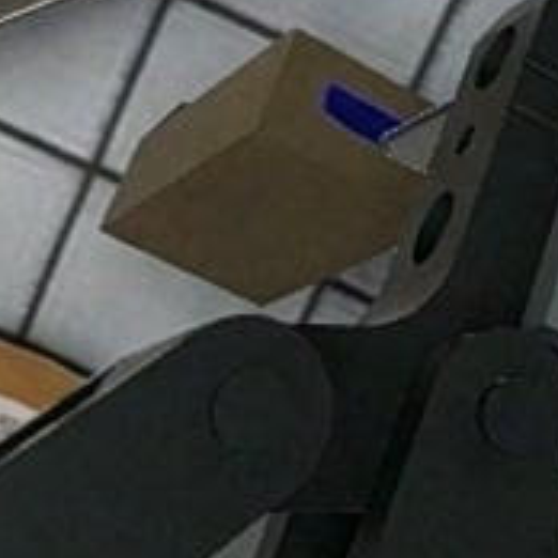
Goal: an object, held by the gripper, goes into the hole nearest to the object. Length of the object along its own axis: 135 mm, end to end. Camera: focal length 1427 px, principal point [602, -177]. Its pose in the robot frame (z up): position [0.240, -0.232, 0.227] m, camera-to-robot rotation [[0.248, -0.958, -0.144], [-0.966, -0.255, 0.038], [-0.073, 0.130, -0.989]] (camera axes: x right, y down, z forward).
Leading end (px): [403, 161]
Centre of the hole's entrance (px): [366, 120]
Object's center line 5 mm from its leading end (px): [418, 153]
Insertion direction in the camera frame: [-0.60, 0.43, 0.68]
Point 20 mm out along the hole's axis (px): [440, 77]
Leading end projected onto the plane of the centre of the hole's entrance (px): [376, 175]
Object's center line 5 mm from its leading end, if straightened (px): [422, 151]

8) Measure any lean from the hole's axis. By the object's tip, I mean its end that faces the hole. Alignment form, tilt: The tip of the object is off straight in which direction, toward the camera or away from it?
The tip is off straight by 9° away from the camera.

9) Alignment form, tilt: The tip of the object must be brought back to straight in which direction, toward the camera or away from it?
The tip must be brought back 9° toward the camera.

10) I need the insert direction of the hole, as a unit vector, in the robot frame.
[-0.65, 0.50, -0.57]

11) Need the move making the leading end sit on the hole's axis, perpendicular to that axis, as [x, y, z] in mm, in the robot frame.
[5.8, 3.7, -3.5]

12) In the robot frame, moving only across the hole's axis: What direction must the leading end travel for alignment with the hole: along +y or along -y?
+y

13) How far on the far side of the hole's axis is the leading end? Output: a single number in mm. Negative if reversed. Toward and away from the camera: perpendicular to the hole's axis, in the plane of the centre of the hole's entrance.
-2.6

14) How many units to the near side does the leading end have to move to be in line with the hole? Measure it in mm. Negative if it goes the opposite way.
-2.6
